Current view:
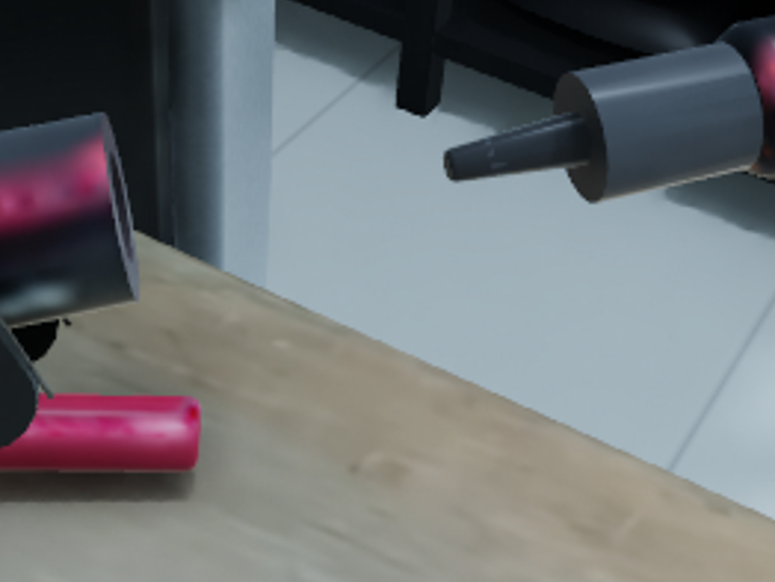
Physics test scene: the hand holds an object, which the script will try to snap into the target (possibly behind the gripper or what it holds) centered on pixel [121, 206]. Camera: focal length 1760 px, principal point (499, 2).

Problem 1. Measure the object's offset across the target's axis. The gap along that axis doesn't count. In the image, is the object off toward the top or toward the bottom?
Bottom

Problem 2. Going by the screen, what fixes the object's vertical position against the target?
Bring it higher

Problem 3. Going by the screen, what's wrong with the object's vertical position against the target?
It's low

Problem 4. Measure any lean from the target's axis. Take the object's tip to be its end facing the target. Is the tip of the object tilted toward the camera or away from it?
toward
